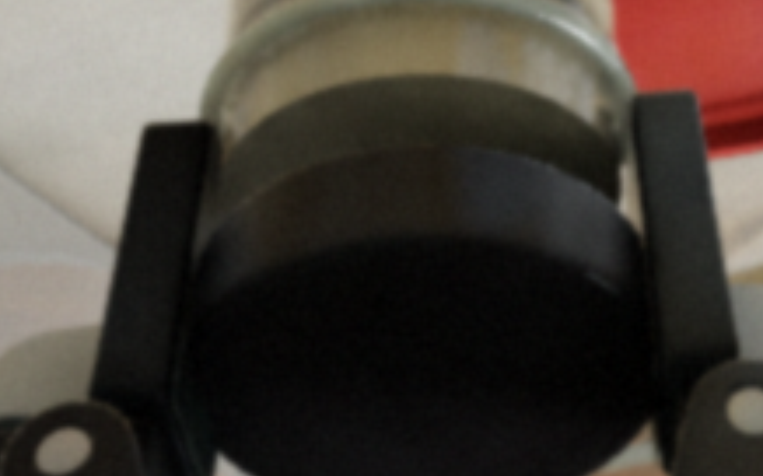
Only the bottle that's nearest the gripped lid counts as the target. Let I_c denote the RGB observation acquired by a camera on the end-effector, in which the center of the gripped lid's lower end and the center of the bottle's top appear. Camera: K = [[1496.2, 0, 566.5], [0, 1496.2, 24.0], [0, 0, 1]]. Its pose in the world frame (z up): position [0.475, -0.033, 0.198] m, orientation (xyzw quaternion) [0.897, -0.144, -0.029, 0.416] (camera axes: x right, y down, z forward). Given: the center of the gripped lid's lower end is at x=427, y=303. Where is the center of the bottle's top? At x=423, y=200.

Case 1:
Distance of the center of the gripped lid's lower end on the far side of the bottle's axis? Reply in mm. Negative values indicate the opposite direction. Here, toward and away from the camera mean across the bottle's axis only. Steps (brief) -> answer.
Leading end at x=427, y=303, bottle at x=423, y=200
Gap along the axis ≈ 11.5 mm
Pushed straight on, it lands at x=426, y=214
Its miss has a component of 14.5 px away from the camera
Scale that way ≈ 5.0 px/mm
Offset = 14.5 / 5.0 = 2.9 mm
Final answer: +2.9
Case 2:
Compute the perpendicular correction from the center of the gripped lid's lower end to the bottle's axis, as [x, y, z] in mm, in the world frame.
[0.6, 2.9, 0.0]
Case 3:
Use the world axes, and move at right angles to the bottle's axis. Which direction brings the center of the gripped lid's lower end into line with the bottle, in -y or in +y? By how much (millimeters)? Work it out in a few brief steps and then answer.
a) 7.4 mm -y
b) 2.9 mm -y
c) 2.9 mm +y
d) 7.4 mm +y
Move right ≈ -0.4 mm, along [0.94, -0.35, 0.00]
Move away from the camera ≈ -2.9 mm, along [-0.35, -0.94, 0.00]
y: -0.4 × -0.35 + -2.9 × -0.94 = 2.9 mm
Final answer: c
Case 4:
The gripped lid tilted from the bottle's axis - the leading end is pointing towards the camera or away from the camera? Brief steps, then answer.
Leading end at x=427, y=303
10 mm back along its center line: x=426, y=380
If it were straight, that would be at x=427, y=387
The difference has a component of 6.1 px towards the camera
At about 4.58 px/mm, that's 6.1 / 4.58 = 1.3 mm
Its rear end leans asin(1.3 / 10) = 7° that way, so its leading end points away from the camera
Final answer: Away
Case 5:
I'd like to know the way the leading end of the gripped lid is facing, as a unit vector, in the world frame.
[-0.04, -0.13, -0.99]
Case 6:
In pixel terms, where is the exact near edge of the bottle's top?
x=421, y=72
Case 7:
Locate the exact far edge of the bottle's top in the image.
x=423, y=304
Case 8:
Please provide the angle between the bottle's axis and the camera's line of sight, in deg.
56
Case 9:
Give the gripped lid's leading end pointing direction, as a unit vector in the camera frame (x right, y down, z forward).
[-0.06, -0.66, 0.75]
